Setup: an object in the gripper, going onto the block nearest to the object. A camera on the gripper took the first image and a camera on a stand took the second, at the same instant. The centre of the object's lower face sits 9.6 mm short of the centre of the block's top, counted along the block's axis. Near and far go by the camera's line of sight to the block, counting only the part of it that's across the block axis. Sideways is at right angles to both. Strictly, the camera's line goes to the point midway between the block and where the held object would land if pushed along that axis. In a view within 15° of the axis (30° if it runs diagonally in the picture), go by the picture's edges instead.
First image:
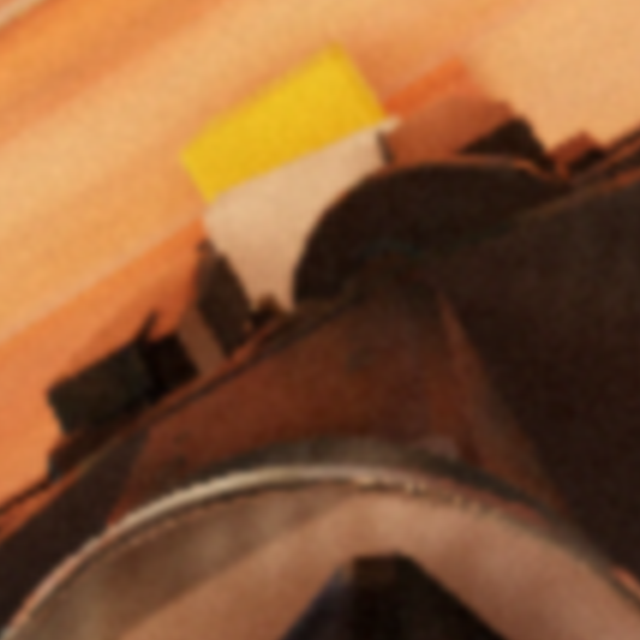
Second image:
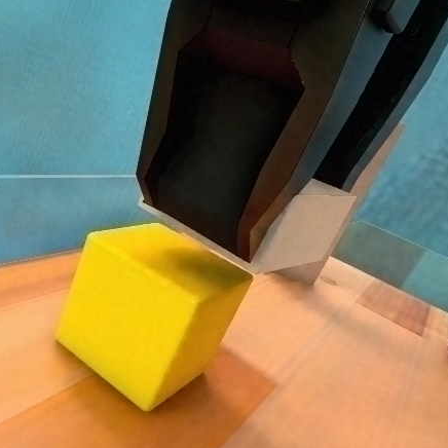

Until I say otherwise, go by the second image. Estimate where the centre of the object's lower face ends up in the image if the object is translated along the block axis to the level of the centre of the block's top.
x=211, y=272

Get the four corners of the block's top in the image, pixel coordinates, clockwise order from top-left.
x=85, y=230, x=157, y=220, x=257, y=275, x=200, y=302

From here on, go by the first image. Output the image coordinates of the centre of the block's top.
x=307, y=185

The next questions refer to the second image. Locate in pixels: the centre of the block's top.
x=175, y=254

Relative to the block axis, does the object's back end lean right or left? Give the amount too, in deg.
left, 1°

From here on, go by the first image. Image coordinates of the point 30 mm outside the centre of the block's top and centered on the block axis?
x=300, y=233

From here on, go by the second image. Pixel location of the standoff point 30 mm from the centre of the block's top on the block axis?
x=232, y=120

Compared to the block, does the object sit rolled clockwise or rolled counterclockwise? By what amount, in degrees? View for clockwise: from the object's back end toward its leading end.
clockwise, 8°

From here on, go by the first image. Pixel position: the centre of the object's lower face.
x=347, y=248

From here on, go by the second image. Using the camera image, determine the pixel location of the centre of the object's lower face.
x=230, y=233

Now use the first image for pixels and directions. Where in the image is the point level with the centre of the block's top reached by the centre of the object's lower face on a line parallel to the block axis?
x=347, y=232

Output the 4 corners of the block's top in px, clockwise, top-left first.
x=175, y=153, x=337, y=50, x=443, y=217, x=278, y=322

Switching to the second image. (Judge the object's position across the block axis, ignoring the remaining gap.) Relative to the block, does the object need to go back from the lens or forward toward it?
Back from the lens, 2.0 mm.

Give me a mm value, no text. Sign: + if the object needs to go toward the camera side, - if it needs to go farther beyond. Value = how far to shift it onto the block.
-2.0

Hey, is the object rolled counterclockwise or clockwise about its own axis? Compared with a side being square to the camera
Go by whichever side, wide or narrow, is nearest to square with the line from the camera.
clockwise

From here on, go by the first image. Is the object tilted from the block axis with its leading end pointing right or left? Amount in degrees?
right, 1°

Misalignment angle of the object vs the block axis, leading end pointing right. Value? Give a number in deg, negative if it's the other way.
1
